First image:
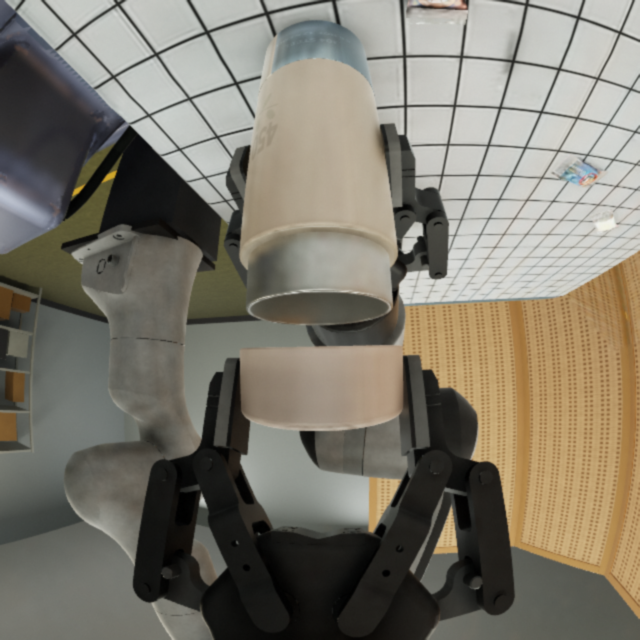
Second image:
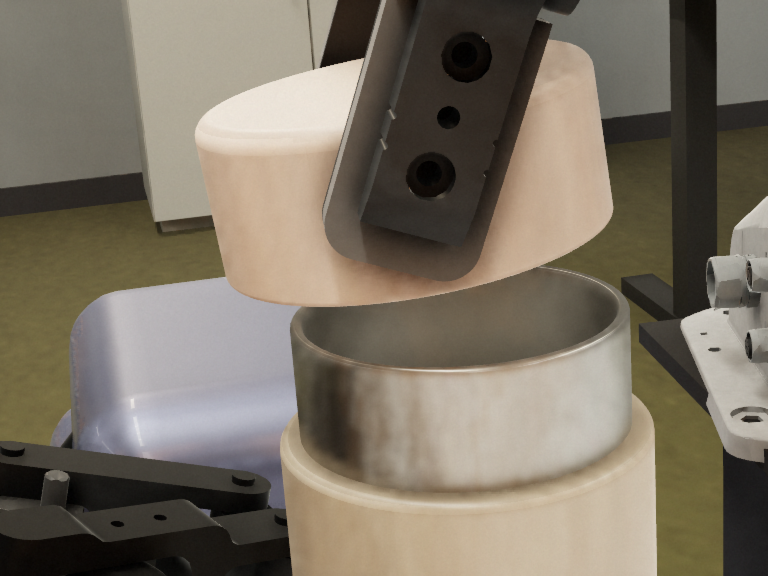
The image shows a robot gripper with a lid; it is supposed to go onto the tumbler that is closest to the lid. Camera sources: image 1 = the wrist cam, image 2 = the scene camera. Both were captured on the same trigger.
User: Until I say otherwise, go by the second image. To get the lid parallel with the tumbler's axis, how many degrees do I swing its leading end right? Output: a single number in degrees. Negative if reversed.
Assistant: -6

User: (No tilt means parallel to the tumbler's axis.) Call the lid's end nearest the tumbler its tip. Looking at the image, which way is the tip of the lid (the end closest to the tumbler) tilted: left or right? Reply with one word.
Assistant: right

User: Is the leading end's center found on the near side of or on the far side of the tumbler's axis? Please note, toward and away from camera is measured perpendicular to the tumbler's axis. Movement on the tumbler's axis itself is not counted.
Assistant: Near side

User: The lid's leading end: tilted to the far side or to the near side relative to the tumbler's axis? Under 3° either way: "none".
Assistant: none

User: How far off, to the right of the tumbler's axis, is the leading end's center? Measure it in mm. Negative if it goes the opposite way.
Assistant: -5.9

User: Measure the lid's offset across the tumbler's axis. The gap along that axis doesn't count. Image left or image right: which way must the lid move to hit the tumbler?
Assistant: Image right
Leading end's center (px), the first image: (321, 347)
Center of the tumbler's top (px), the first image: (319, 312)
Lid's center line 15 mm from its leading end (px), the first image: (321, 385)
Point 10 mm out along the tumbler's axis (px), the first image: (319, 338)
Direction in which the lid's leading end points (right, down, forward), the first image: [-0.02, -1.00, 0.09]
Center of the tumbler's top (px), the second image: (458, 309)
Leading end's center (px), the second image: (418, 238)
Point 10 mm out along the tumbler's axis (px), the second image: (454, 251)
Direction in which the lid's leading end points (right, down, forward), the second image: [0.18, 0.94, 0.30]
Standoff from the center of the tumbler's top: 12.9 mm
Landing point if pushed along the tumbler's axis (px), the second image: (423, 312)
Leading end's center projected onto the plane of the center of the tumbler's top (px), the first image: (320, 315)
